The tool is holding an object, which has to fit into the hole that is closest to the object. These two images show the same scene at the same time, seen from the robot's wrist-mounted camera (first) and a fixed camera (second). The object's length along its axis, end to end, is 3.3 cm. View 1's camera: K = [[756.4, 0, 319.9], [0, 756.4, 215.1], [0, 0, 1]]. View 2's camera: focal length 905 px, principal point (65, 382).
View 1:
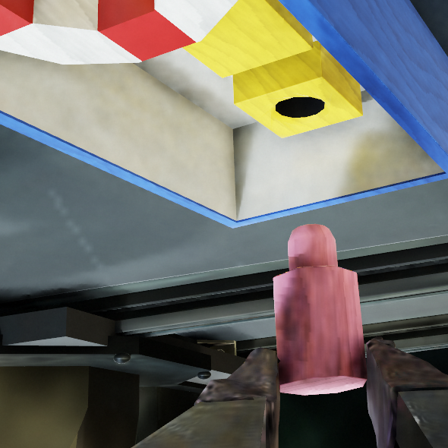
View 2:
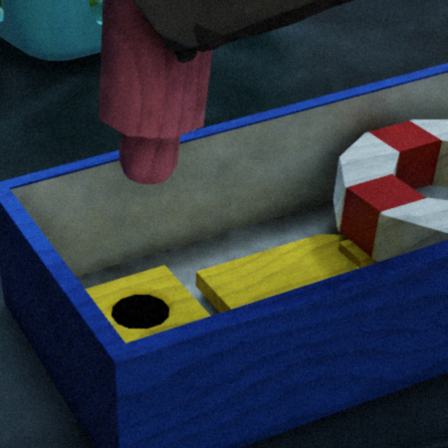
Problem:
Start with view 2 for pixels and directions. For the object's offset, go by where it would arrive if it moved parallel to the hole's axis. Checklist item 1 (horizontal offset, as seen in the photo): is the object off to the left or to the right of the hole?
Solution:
Right
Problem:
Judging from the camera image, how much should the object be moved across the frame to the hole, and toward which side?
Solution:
1.7 mm toward the left
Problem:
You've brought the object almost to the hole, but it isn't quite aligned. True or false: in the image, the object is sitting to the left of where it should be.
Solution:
False
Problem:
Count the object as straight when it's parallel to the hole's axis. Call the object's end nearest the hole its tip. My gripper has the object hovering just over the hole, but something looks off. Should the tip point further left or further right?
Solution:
Further right.
